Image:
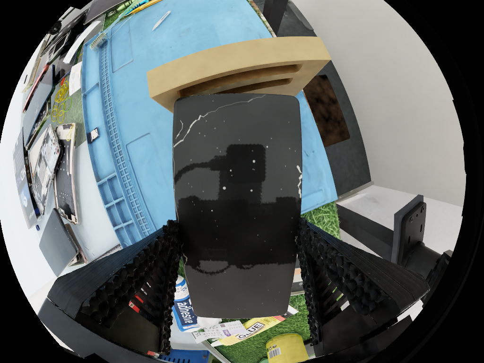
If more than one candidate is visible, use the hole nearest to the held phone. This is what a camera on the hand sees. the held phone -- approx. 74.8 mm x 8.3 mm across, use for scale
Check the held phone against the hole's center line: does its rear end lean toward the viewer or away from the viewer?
Toward
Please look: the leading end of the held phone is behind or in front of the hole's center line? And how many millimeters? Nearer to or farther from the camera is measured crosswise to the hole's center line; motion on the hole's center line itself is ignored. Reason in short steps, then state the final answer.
Leading end at x=236, y=95, hole at x=241, y=76
Gap along the axis ≈ 10.4 mm
Pushed straight in, it lands at x=232, y=80
Its miss has a component of 1.0 px away from the viewer
Scale that way ≈ 0.72 px/mm
Offset = 1.0 / 0.72 = 1.4 mm
So: Behind, 1.4 mm
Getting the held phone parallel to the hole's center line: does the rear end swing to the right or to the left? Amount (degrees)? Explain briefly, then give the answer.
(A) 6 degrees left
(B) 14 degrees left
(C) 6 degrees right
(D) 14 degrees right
Leading end at x=236, y=95
50 mm back along its center line: x=237, y=179
If it were straight, that would be at x=259, y=176
The difference has a component of 21.7 px to the left
At about 1.75 px/mm, that's 21.7 / 1.75 = 12.4 mm
Its rear end leans asin(12.4 / 50) = 14° that way, so its leading end points to the right
So: D
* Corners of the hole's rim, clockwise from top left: x=175, y=91, x=304, y=63, x=297, y=72, x=181, y=98
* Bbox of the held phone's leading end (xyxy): [177, 92, 294, 100]
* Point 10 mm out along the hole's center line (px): x=246, y=90
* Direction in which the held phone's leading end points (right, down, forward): [-0.01, -1.00, -0.10]
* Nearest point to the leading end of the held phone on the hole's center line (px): x=246, y=91
